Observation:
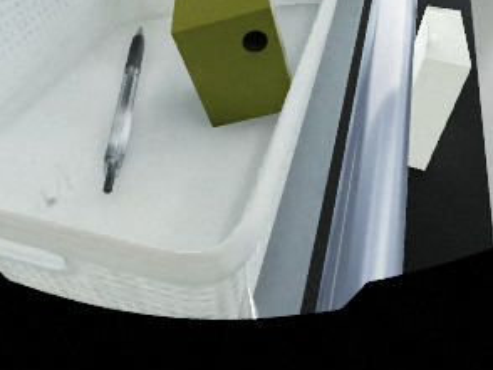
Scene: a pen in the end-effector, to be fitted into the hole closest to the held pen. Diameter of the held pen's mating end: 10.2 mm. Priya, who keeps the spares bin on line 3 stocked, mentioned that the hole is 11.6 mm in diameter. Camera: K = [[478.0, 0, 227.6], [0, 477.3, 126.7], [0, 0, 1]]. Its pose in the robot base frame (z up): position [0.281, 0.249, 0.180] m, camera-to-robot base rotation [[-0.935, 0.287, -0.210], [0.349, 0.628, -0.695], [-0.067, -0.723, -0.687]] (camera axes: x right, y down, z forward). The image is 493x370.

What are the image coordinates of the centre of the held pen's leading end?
(246, 288)

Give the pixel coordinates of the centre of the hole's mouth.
(255, 41)

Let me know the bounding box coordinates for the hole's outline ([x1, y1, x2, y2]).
[242, 30, 268, 52]

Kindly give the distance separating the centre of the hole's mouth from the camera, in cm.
22.0 cm

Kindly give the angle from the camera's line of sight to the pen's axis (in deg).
63

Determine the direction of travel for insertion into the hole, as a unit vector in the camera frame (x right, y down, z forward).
[-0.02, -0.69, 0.73]

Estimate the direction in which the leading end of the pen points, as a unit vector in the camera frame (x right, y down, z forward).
[-0.02, -0.69, 0.72]

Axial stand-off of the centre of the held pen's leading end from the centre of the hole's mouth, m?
0.1160 m

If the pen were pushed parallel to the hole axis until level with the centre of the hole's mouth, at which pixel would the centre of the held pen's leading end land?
(235, 54)

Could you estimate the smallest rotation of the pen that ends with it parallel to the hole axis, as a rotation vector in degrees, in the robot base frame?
[0, 0, 0]

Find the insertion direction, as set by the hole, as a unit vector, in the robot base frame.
[-0.33, -0.94, 0.00]

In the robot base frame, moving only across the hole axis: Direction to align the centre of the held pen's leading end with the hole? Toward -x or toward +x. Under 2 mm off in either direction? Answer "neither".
-x

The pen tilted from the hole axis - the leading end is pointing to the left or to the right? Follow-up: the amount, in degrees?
Hard to tell from this view: probably between 15 deg left and 15 deg right. A closer look or another angle would help.

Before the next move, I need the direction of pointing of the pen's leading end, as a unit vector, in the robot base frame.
[-0.34, -0.94, 0.01]

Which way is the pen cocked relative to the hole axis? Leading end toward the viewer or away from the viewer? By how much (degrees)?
Unclear from this view: probably between 7 deg toward and 25 deg away. A closer look or another angle would help.

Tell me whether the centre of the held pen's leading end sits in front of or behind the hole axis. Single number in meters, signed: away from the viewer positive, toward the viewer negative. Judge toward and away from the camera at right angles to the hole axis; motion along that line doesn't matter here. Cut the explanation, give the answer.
+0.0061

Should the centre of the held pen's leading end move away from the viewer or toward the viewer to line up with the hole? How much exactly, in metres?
0.0061 m toward
